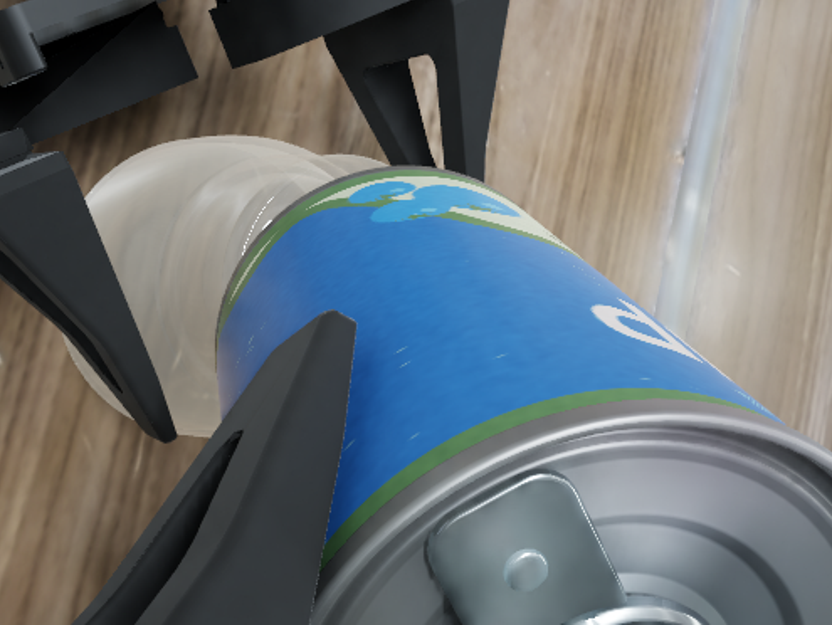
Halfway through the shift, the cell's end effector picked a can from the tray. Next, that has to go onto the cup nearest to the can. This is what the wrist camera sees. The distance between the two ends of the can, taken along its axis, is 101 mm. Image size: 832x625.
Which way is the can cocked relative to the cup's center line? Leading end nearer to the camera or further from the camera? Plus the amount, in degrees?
further, 16 degrees

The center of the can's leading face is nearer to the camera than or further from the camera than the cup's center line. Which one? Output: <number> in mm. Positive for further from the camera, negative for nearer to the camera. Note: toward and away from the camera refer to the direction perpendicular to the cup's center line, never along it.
-18.4

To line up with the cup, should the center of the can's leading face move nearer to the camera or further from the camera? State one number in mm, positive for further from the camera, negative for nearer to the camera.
+18.4

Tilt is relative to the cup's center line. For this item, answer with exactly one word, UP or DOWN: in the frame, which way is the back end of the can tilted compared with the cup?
DOWN

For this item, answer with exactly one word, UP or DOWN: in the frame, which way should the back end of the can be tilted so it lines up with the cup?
UP
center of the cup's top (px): (353, 284)
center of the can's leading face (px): (398, 342)
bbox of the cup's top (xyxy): [232, 159, 461, 412]
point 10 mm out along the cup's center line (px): (372, 284)
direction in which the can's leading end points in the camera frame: [-0.21, -0.26, 0.94]
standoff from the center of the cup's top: 57.5 mm
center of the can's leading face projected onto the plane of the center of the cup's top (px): (277, 331)
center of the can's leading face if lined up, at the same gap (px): (488, 283)
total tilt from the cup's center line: 24 degrees
